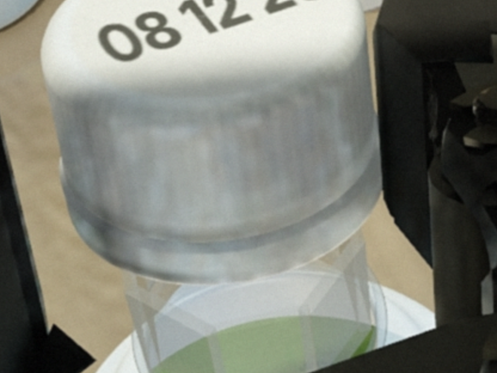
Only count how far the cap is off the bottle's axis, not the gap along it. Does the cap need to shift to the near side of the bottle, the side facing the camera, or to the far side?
near
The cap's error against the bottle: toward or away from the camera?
Away
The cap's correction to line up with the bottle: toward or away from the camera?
Toward
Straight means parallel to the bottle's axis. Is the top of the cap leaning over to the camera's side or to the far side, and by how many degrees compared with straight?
To the far side, 11 degrees.
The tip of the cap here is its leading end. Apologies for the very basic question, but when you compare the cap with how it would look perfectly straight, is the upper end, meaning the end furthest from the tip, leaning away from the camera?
Yes
